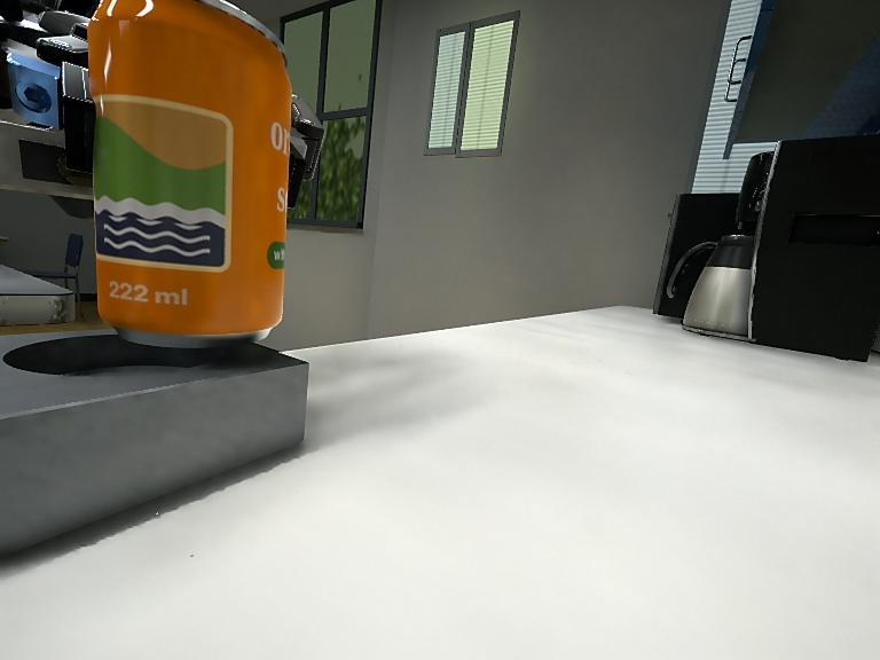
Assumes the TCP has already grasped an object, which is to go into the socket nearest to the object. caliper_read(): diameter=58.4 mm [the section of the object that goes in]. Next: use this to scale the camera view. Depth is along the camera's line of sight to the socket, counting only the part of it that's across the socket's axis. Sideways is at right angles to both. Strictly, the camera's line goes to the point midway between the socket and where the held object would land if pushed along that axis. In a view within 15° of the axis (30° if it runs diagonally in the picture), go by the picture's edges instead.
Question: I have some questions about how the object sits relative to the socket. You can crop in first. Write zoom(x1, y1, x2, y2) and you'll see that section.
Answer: zoom(0, 0, 540, 540)
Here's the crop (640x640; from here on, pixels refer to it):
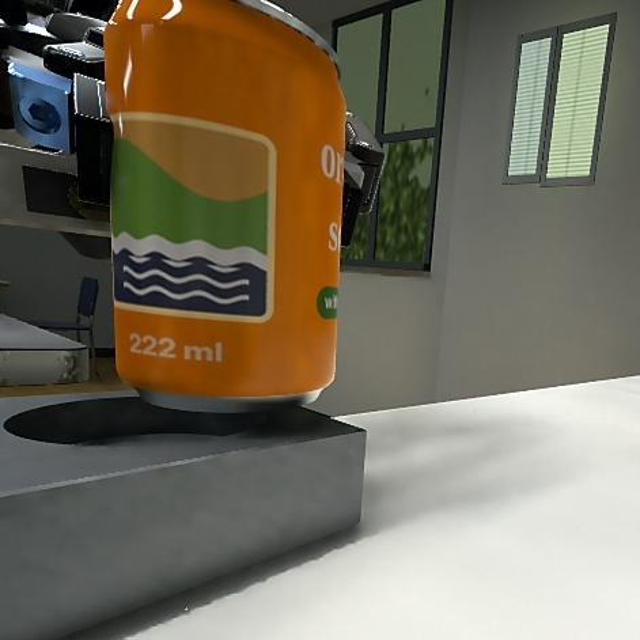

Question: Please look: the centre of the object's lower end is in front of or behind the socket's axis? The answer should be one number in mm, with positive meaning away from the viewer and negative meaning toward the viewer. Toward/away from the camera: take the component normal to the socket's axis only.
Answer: +2

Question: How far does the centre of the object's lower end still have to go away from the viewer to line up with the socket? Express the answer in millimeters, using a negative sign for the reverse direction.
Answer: -2

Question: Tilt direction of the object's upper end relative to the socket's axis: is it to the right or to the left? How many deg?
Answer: Left, 1°

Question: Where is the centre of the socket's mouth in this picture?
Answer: [152, 416]

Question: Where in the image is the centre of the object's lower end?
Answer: [236, 395]

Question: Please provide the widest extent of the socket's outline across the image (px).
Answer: 263 px

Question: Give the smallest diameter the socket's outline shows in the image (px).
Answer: 49 px

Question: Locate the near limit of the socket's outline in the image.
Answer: [142, 445]

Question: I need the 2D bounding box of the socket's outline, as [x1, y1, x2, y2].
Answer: [3, 396, 266, 446]

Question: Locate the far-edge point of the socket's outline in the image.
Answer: [158, 396]

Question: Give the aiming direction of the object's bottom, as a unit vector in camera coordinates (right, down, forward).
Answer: [-0.11, 0.98, 0.17]

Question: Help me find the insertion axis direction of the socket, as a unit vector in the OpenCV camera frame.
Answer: [-0.12, 0.98, 0.16]

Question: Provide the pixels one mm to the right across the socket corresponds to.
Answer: 4.3

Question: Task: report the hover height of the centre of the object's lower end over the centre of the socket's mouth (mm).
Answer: 6 mm

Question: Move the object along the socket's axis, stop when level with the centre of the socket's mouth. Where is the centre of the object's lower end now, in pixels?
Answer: [236, 413]

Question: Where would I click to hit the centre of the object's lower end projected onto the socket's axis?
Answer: [152, 396]
